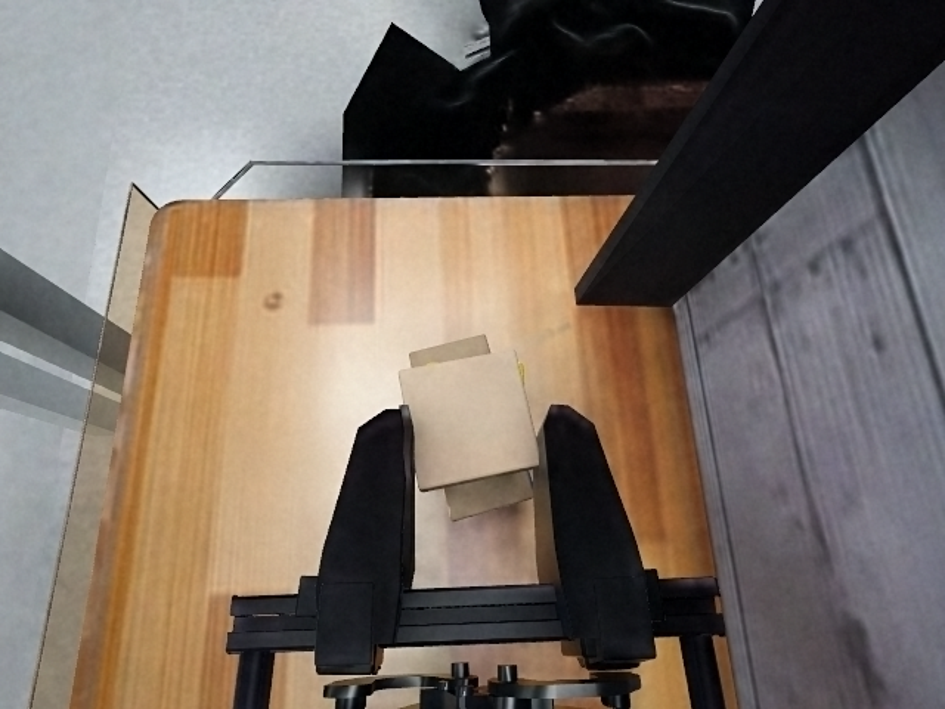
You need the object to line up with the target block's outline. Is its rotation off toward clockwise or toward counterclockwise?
It's off toward counterclockwise.
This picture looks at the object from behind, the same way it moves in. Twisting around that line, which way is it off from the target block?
Counterclockwise.
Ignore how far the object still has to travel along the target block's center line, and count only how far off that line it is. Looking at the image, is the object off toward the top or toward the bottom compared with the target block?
It's off toward the bottom of the image.
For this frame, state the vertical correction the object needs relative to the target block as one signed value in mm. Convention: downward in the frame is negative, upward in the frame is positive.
+8.1 mm
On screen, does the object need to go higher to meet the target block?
Yes
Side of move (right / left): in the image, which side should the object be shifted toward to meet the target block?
Right
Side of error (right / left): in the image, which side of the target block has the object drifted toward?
Left
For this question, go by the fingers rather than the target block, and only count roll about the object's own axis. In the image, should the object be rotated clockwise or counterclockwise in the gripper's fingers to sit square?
clockwise
